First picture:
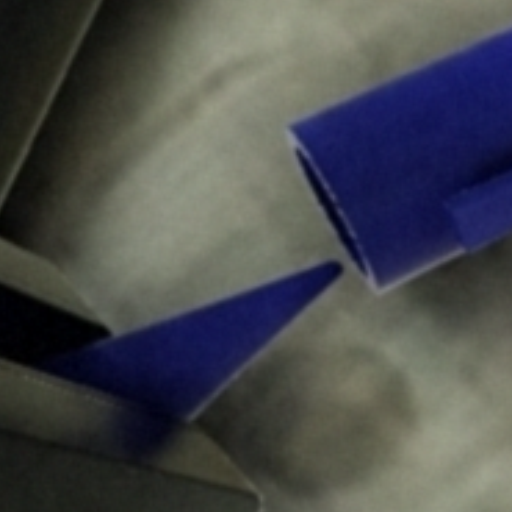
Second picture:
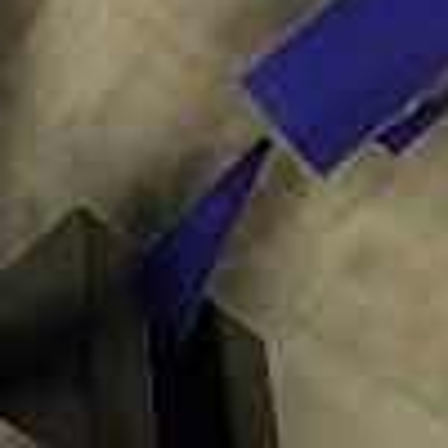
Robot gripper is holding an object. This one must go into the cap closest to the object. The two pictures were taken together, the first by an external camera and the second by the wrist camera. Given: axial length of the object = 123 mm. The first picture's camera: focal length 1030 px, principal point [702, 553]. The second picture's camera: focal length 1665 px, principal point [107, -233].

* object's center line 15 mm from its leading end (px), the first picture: [148, 382]
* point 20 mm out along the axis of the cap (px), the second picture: [107, 281]
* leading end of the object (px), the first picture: [340, 265]
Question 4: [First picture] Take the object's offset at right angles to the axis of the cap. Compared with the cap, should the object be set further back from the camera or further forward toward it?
Further forward
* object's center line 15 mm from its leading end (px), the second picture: [170, 275]
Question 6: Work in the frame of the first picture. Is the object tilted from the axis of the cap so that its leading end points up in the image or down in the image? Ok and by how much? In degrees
up, 5°
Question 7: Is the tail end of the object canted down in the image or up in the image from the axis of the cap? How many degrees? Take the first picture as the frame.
down, 5°
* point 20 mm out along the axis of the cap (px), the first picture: [43, 349]
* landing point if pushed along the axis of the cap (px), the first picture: [354, 258]
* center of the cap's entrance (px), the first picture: [332, 213]
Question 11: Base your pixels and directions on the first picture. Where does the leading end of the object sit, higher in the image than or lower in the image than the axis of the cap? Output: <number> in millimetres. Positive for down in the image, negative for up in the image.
3.2
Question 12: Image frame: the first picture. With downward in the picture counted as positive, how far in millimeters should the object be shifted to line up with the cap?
-3.2 mm
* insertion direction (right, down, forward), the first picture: [0.83, -0.51, 0.24]
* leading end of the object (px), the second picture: [269, 137]
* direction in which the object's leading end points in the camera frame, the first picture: [0.69, -0.61, 0.38]
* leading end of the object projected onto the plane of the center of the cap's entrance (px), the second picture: [278, 129]
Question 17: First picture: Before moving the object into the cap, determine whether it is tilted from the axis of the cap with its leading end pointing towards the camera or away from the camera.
away
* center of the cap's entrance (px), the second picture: [279, 129]
